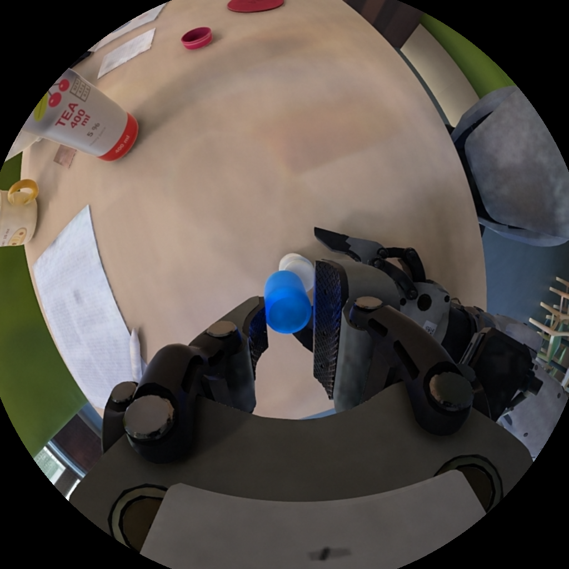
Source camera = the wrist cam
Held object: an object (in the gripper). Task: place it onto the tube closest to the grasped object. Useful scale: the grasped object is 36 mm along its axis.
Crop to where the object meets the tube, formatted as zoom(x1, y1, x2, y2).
zoom(230, 230, 330, 330)
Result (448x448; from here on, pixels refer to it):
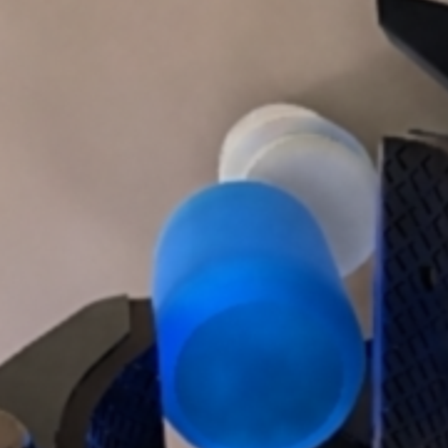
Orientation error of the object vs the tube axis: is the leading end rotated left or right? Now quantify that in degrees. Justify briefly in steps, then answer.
Leading end at (241, 264)
30 mm back along its center line: (255, 355)
If it were straight, that would be at (251, 323)
The difference has a component of 4.8 px right
At about 8.99 px/mm, that's 4.8 / 8.99 = 0.5 mm
Its back end leans asin(0.5 / 30) = 1° that way, so its leading end points left
Answer: 1 degree left
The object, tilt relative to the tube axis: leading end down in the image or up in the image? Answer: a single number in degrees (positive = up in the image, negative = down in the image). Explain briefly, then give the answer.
Leading end at (241, 264)
30 mm back along its center line: (255, 355)
If it were straight, that would be at (251, 323)
The difference has a component of 33.5 px down in the image
At about 8.58 px/mm, that's 33.5 / 8.58 = 3.9 mm
Its back end leans asin(3.9 / 30) = 7° that way, so its leading end points up in the image
Answer: +7
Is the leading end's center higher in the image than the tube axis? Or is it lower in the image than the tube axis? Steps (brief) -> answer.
Leading end at (241, 264), tube at (312, 214)
Gap along the axis ≈ 5.1 mm
Pushed straight on, it lands at (240, 256)
Its miss has a component of 42.0 px down in the image
Scale that way ≈ 6.72 px/mm
Offset = 42.0 / 6.72 = 6.2 mm
Answer: Lower
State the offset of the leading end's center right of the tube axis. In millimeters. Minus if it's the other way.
-10.6
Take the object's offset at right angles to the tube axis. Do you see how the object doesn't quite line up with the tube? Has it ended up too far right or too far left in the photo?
It's ended up too far left.
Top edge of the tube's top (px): (313, 138)
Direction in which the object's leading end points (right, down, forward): [-0.05, -0.32, 0.95]
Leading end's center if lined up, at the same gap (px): (316, 219)
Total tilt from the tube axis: 8 degrees
